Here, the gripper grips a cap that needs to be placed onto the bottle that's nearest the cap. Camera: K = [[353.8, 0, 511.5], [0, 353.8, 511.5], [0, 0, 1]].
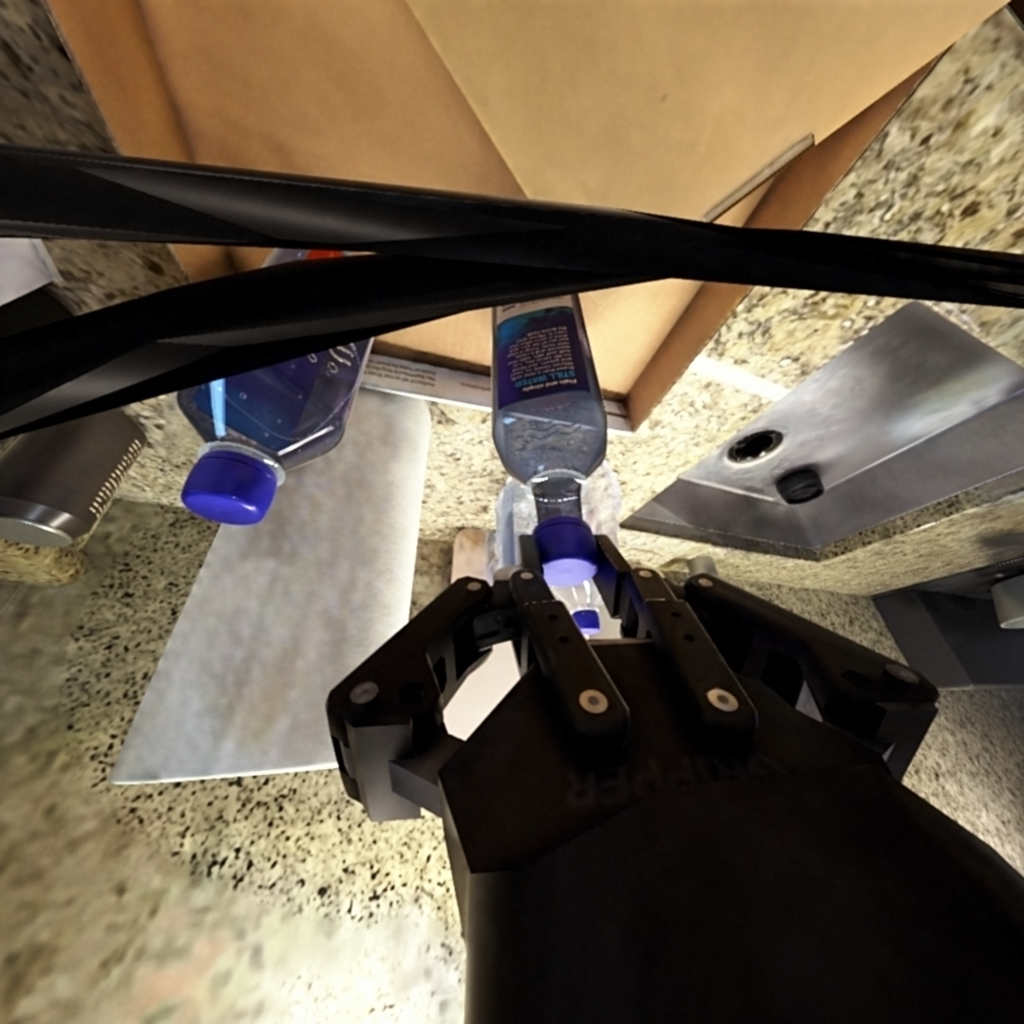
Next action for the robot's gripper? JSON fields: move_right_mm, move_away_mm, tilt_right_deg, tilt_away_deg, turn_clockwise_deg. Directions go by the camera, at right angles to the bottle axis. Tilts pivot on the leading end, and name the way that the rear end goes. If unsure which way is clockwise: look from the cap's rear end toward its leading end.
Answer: {"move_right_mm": 0.2, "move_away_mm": 0.1, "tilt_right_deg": 0, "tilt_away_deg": 8, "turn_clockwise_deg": 0}

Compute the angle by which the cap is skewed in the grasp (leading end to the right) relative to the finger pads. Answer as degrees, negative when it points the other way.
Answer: 1

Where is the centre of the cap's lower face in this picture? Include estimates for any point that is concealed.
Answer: (561, 533)

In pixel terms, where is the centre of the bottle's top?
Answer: (559, 520)

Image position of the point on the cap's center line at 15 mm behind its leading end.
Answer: (564, 560)

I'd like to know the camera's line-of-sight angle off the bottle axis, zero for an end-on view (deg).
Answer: 61°

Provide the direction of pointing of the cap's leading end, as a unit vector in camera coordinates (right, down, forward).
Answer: [-0.01, -0.78, 0.62]

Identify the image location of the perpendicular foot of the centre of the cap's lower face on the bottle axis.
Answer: (561, 533)

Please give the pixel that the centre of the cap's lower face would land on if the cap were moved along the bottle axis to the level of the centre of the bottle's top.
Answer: (559, 520)
